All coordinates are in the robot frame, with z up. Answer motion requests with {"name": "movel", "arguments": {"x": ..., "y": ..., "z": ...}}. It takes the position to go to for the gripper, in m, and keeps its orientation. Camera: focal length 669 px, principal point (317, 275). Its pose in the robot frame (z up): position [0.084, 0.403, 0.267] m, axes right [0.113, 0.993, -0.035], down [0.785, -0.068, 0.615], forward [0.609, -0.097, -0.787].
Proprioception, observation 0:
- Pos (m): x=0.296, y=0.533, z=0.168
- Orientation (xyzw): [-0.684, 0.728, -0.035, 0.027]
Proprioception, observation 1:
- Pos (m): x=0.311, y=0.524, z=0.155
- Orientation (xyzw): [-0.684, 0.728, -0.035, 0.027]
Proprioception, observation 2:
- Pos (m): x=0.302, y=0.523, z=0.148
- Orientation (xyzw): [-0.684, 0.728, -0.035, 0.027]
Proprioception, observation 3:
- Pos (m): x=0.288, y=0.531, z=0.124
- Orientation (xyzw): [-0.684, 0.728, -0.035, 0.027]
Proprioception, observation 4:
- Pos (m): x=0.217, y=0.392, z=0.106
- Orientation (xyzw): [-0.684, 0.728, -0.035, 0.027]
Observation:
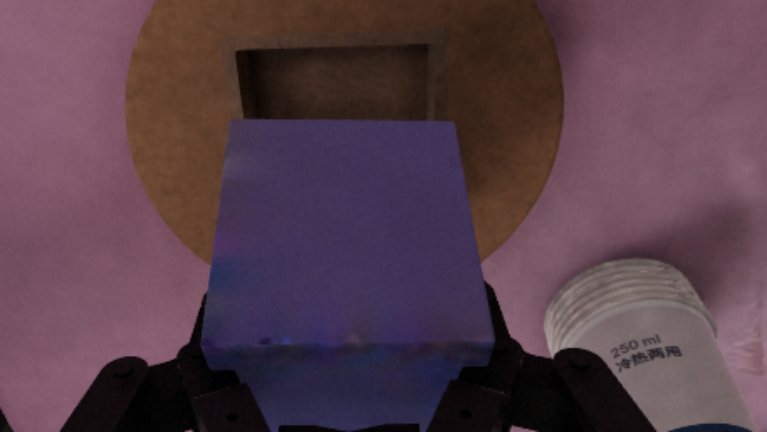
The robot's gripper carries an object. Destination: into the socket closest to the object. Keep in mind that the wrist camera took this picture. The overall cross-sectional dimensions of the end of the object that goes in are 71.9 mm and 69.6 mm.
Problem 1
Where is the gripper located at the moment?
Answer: x=0.217, y=0.392, z=0.106
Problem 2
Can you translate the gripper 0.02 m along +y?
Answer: {"name": "movel", "arguments": {"x": 0.217, "y": 0.412, "z": 0.106}}
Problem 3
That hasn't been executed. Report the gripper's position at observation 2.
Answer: x=0.302, y=0.523, z=0.148
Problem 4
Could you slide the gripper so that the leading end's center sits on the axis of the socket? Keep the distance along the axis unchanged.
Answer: {"name": "movel", "arguments": {"x": 0.213, "y": 0.392, "z": 0.106}}
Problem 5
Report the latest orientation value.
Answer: [-0.684, 0.728, -0.035, 0.027]
